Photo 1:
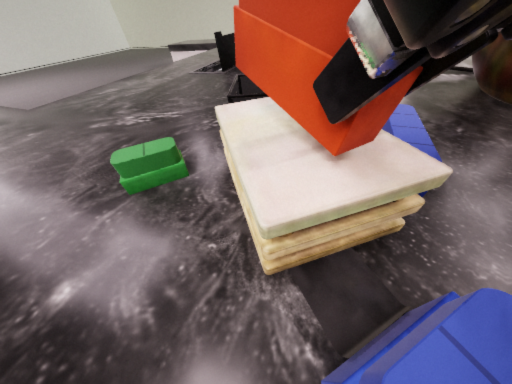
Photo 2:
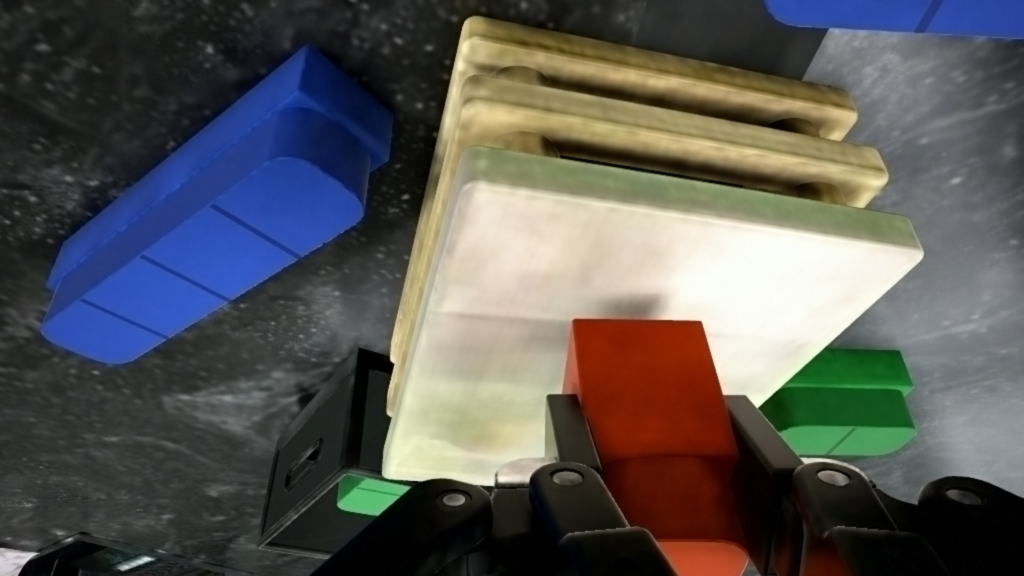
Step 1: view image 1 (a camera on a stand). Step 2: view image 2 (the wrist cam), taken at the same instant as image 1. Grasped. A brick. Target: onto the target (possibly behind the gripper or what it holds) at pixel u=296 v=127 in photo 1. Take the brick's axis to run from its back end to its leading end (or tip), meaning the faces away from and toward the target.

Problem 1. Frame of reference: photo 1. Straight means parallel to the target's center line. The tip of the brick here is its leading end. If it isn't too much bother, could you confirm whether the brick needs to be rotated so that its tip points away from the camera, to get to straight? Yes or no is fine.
No
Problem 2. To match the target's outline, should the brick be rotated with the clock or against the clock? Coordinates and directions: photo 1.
with
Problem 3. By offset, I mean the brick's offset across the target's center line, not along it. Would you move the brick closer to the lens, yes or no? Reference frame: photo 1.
Yes
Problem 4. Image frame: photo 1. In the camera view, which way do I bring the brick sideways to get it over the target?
To the right
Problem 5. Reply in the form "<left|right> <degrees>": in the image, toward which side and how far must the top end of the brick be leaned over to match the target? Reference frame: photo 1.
left 8
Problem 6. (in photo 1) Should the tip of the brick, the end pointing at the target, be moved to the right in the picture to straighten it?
Yes
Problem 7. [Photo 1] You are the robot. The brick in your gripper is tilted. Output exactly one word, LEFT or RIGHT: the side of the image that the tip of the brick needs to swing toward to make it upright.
RIGHT
